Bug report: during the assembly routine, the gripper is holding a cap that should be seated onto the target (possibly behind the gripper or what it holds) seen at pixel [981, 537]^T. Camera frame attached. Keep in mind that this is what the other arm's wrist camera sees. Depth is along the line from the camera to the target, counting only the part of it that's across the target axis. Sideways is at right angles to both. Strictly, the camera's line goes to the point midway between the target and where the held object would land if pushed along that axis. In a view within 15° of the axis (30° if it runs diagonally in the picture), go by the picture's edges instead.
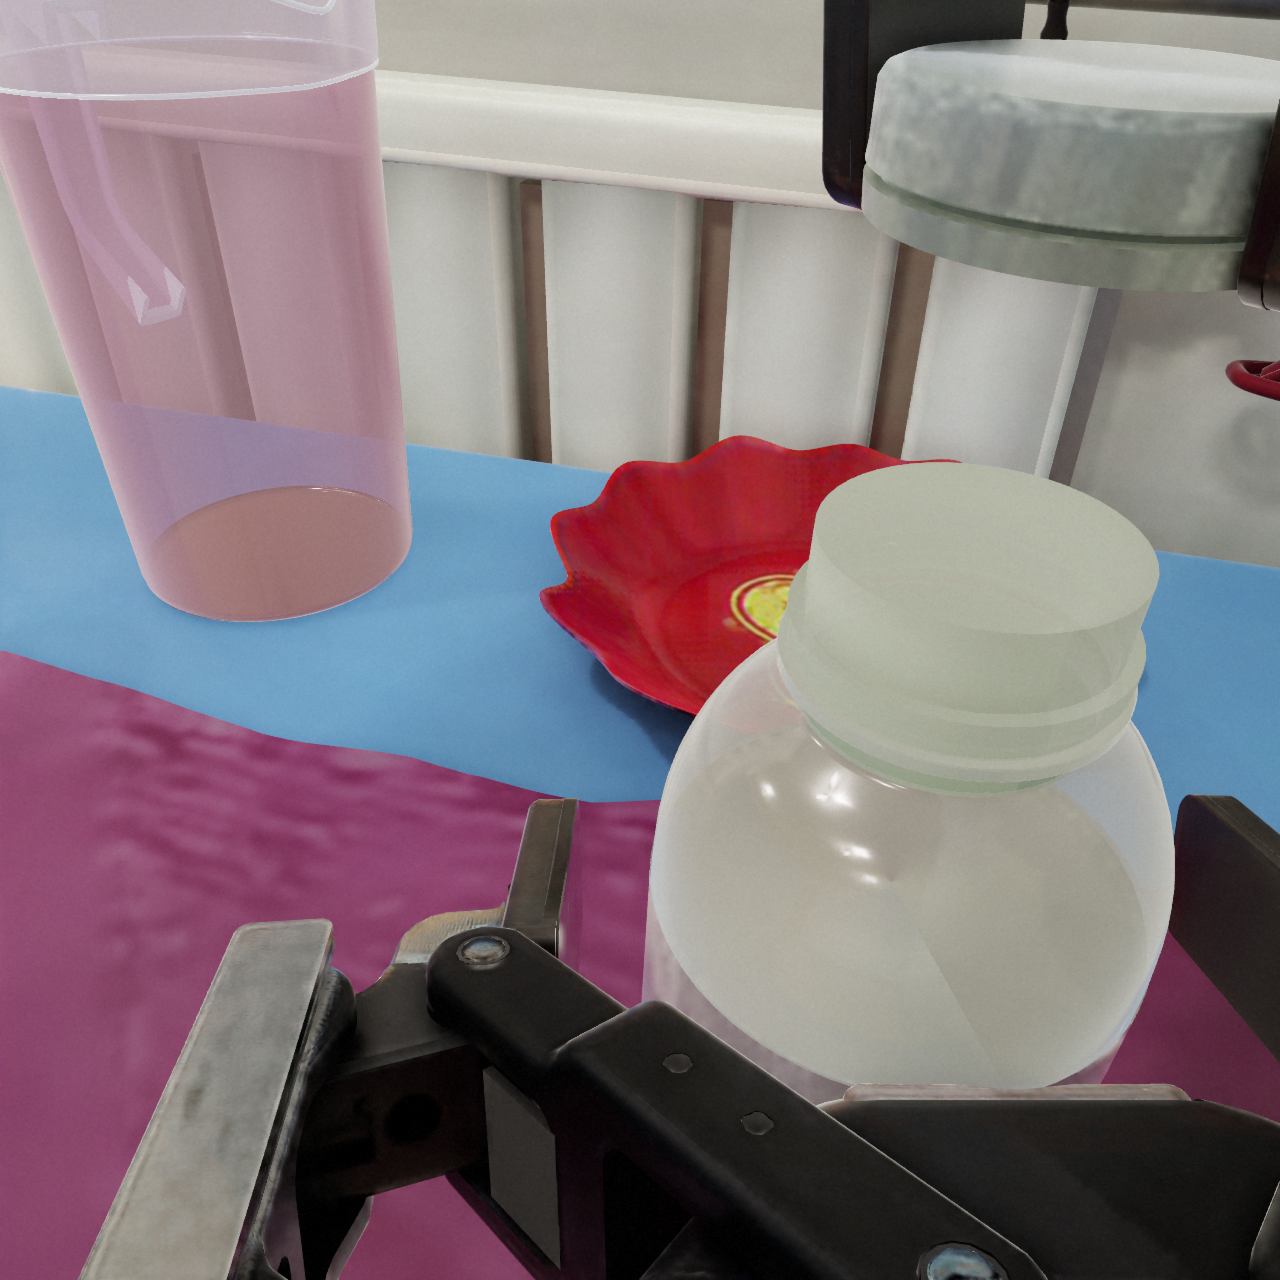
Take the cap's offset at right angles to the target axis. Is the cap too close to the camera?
No.
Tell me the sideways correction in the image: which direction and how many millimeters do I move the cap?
Left, 2.3 mm
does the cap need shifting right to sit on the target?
no
